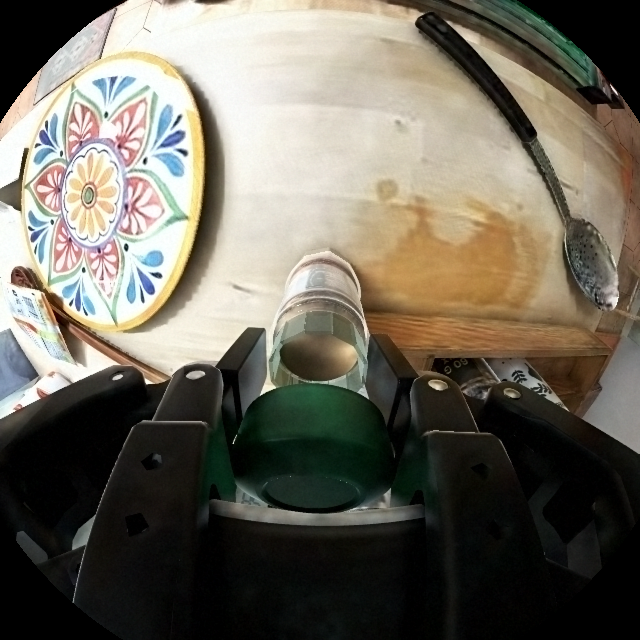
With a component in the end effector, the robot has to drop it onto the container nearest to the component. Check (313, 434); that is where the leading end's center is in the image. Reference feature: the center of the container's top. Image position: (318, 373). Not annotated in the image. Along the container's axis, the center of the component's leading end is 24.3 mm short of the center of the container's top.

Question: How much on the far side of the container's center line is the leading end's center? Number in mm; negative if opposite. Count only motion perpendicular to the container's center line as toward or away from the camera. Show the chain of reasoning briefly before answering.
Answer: Leading end at (313, 434), container at (318, 373)
Gap along the axis ≈ 24.3 mm
Pushed straight on, it lands at (316, 379)
Its miss has a component of 5.8 px farther from the camera
Scale that way ≈ 2.21 px/mm
Offset = 5.8 / 2.21 = 2.6 mm
Answer: 2.6

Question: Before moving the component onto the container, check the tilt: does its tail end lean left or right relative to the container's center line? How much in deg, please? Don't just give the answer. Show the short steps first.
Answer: Leading end at (313, 434)
10 mm back along its center line: (312, 464)
If it were straight, that would be at (312, 464)
The difference has a component of 0.1 px left
At about 3.97 px/mm, that's 0.1 / 3.97 = 0.0 mm
Its tail end leans asin(0.0 / 10) = 0° that way
Answer: 0°

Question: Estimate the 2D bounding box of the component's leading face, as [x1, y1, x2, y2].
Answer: [243, 382, 385, 468]

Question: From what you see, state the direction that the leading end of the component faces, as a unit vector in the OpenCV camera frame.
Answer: [0.02, -0.46, 0.89]

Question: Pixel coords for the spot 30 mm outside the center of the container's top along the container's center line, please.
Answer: (314, 445)
